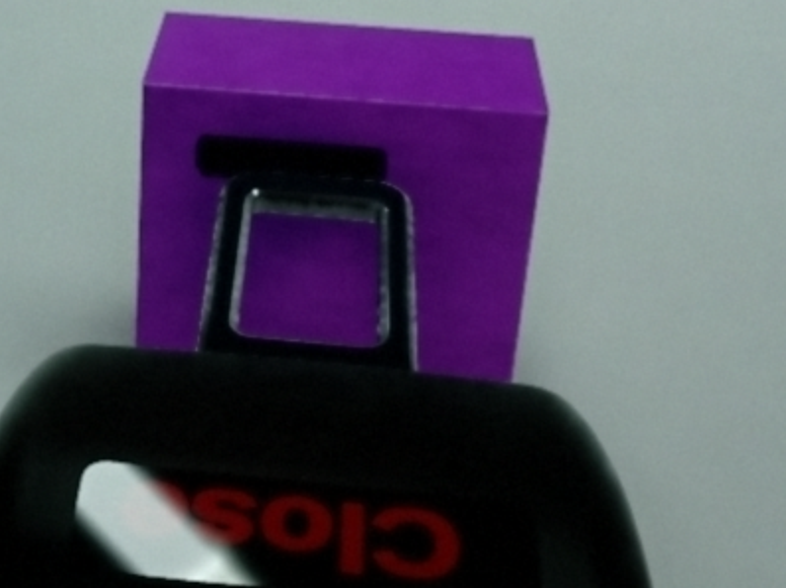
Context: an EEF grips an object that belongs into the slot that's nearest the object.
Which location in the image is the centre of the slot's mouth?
(290, 162)
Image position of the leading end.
(317, 183)
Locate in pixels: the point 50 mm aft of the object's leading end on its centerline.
(295, 523)
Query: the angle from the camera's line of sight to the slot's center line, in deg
26°
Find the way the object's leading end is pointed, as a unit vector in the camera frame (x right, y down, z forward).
[0.11, -0.51, 0.85]
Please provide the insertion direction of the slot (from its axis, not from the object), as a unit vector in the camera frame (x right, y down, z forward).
[0.11, -0.42, 0.90]
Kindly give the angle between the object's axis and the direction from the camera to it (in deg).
33°
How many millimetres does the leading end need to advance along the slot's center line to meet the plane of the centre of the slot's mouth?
18.2 mm
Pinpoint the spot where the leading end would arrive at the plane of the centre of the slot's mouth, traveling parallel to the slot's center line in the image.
(322, 112)
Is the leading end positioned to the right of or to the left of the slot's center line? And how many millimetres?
right, 3.1 mm
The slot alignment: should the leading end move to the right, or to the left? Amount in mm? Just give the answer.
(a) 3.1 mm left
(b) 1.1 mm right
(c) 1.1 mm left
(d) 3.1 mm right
a
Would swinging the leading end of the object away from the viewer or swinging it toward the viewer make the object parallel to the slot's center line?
away
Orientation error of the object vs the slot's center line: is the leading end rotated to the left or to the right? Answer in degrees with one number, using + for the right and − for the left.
-1
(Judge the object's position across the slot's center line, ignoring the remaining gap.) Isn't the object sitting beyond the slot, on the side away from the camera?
No
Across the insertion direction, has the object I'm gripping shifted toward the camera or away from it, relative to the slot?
It has shifted toward the camera.
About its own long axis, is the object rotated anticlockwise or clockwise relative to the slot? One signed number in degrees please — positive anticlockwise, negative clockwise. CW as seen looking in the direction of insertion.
-1
